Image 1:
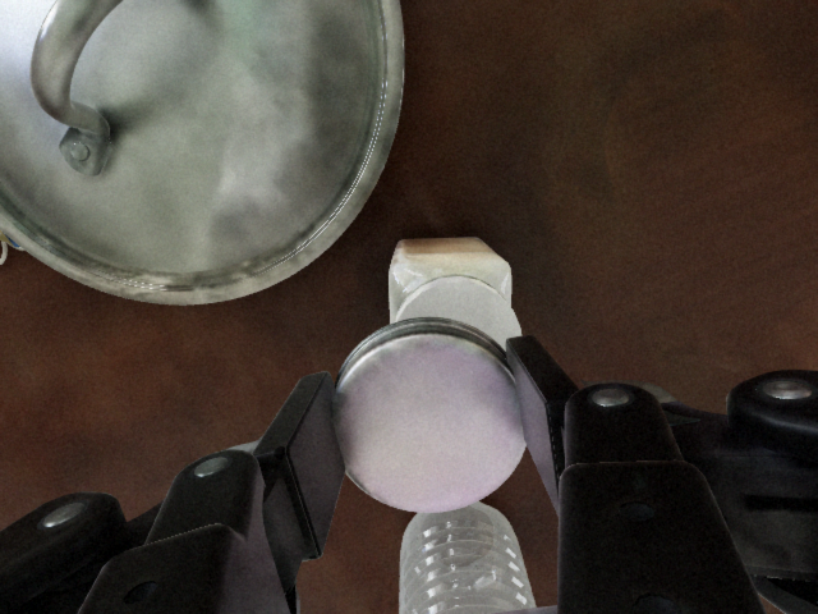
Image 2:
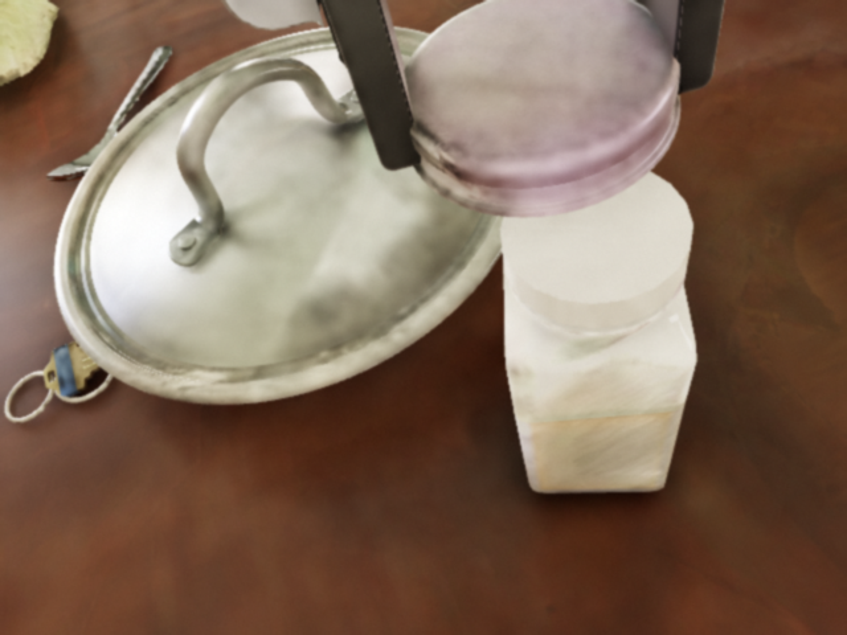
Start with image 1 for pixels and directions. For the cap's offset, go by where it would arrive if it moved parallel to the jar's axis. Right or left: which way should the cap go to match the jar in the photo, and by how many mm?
Right, 10.2 mm
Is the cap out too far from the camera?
Yes
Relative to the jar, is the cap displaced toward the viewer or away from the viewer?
Away from the viewer
